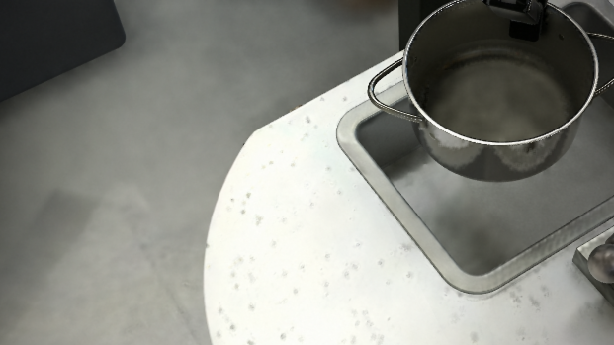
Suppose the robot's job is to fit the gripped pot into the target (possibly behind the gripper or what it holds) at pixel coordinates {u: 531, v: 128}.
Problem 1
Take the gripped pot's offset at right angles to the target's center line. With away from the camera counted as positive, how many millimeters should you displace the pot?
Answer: 18.2 mm

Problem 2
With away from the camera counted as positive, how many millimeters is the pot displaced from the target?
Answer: -18.2 mm

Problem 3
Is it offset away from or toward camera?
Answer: Toward

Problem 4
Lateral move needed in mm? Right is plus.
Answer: 28.0 mm

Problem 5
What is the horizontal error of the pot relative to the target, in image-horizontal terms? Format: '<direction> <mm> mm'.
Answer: left 28.0 mm

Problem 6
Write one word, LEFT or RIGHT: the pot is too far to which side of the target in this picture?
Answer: LEFT
